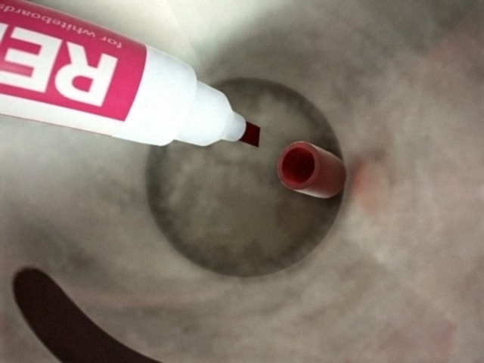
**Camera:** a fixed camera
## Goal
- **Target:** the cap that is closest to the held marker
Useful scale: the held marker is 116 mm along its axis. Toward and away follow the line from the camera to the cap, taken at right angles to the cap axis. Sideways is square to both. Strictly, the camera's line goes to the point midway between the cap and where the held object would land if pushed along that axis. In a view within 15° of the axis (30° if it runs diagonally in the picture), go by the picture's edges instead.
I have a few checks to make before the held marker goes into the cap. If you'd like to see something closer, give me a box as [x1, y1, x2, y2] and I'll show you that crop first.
[130, 30, 380, 280]
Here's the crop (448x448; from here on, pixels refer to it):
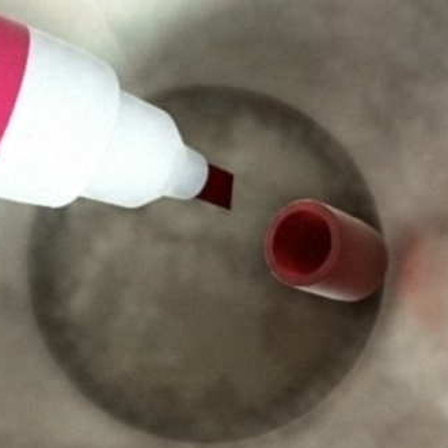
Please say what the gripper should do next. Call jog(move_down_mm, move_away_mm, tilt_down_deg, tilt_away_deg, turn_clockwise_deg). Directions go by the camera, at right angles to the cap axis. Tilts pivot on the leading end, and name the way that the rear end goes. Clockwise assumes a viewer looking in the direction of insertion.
jog(2.8, 0.9, 0, -2, 0)
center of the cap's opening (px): x=301, y=242
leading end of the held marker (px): x=226, y=194
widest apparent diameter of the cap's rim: 67 px
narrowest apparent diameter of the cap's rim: 57 px
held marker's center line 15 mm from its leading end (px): x=142, y=163
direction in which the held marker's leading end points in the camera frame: [0.67, 0.12, 0.73]
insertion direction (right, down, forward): [0.65, 0.11, 0.75]
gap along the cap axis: 25.5 mm
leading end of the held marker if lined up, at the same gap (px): x=214, y=212
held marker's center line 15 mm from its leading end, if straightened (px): x=145, y=163
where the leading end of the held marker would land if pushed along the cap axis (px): x=310, y=230
